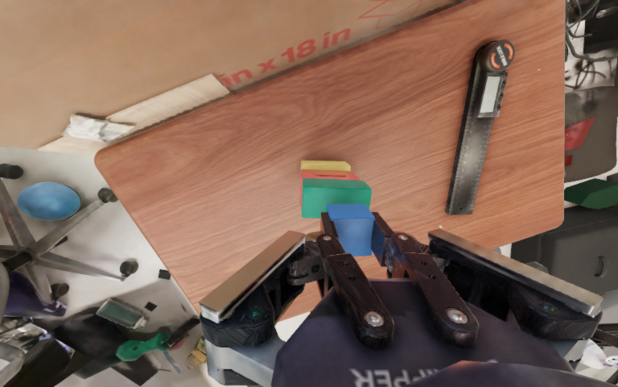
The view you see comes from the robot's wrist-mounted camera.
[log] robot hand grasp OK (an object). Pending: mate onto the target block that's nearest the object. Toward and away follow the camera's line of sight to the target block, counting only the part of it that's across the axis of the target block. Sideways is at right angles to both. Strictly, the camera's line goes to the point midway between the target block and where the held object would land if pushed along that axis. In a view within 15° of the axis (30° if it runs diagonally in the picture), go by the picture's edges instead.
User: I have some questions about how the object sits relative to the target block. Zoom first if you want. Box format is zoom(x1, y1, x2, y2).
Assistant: zoom(270, 160, 420, 310)
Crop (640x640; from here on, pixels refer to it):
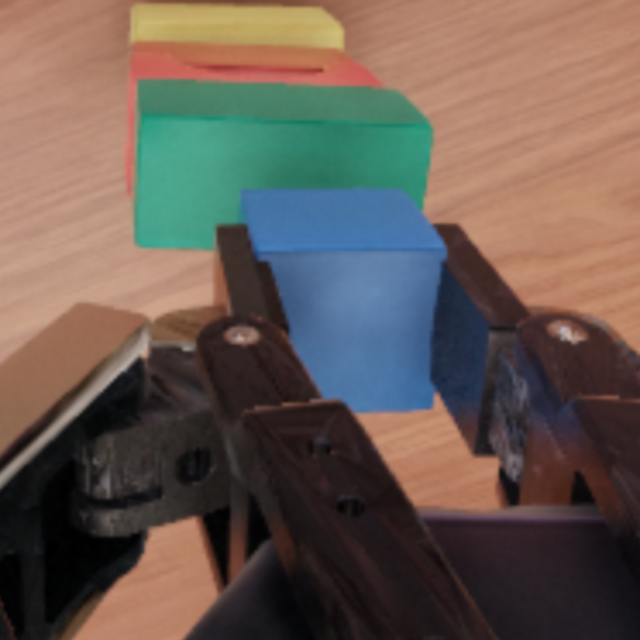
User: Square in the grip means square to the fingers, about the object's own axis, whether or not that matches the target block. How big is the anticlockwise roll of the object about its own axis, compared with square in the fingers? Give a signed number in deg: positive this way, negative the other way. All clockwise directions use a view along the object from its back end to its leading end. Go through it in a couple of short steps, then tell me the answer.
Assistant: Across its leading end, its midline runs from (236, 261) to (398, 259)
Square in the fingers, that would run from (236, 261) to (398, 260)
So it's rolled about 0°
Answer: 0
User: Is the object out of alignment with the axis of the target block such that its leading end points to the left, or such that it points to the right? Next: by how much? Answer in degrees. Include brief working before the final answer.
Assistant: Leading end at (317, 260)
20 mm back along its center line: (338, 309)
If it were straight, that would be at (342, 312)
The difference has a component of 2.1 px to the left
At about 6.03 px/mm, that's 2.1 / 6.03 = 0.3 mm
Its back end leans asin(0.3 / 20) = 1° that way, so its leading end points to the right
Answer: right, 1°
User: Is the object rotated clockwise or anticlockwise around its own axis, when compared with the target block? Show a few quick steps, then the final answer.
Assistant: Across its leading end, its midline runs from (236, 261) to (398, 259)
Matched to the target block, that would run from (236, 257) to (397, 263)
So it's rolled about 3° anticlockwise
Answer: anticlockwise
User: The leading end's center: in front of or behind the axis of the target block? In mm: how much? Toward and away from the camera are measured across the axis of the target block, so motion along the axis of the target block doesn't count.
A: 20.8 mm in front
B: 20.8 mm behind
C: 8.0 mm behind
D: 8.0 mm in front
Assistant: C
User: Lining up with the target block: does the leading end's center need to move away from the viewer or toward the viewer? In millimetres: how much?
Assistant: toward, 8.0 mm
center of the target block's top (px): (283, 187)
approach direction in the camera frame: [-0.06, -0.32, 0.95]
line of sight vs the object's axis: 26°
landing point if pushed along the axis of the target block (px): (298, 220)
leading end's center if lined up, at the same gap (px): (301, 224)
